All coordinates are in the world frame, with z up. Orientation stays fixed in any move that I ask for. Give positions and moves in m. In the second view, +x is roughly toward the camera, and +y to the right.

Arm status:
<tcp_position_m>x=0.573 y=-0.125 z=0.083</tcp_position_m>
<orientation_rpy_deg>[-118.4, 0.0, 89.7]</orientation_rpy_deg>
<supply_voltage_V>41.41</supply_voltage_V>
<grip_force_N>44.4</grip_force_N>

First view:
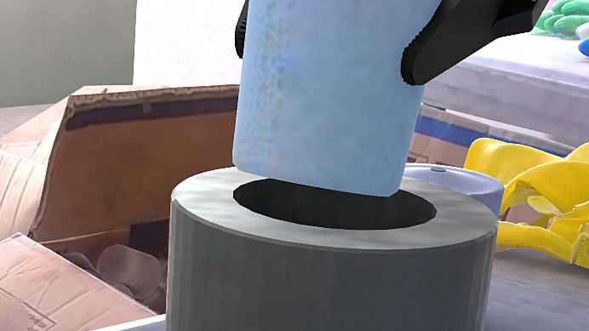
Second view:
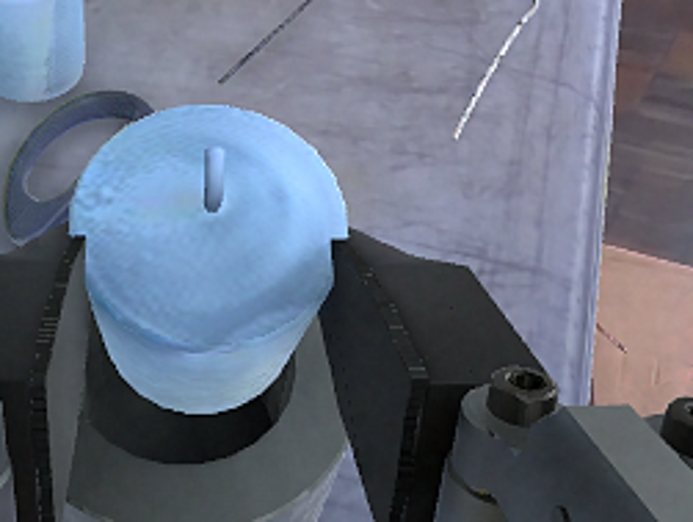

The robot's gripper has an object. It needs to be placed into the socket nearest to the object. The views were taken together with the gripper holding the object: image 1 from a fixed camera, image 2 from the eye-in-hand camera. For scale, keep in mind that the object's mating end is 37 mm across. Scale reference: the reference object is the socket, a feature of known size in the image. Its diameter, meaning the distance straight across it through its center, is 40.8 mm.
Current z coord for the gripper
0.083

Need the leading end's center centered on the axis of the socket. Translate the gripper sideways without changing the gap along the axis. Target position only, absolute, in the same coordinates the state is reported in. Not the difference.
x=0.577 y=-0.128 z=0.083
